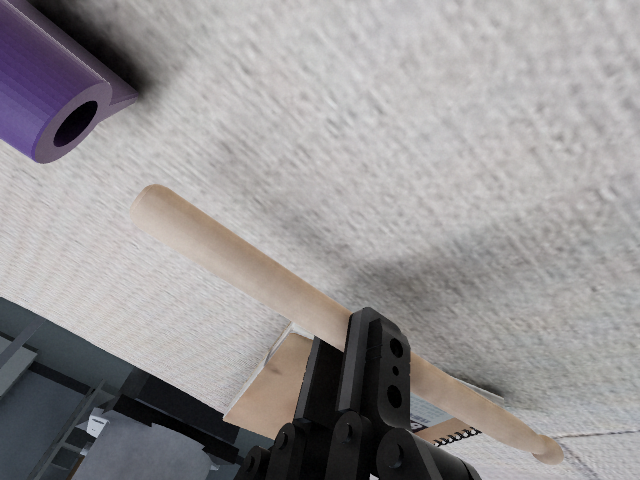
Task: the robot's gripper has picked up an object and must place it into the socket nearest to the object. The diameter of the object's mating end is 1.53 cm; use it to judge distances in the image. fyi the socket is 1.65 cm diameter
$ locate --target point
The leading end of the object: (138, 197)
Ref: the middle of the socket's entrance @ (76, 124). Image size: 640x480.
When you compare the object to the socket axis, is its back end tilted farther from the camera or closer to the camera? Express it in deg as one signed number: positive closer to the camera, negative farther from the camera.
0
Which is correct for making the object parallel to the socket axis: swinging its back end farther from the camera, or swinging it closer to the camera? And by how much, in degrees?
0°
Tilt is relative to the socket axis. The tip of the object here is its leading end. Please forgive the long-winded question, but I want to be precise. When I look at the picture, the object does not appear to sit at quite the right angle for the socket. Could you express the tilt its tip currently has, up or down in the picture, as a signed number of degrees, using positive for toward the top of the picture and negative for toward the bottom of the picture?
-3°
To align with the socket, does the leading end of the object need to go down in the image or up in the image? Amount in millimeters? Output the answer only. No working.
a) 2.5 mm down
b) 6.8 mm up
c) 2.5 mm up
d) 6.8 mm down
b
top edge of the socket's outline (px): (96, 102)
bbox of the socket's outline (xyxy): [53, 100, 97, 147]
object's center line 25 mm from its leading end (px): (210, 243)
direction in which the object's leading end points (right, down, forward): [-0.76, -0.55, -0.35]
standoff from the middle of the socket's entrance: 23.8 mm
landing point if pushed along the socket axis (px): (59, 142)
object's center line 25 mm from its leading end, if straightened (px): (208, 246)
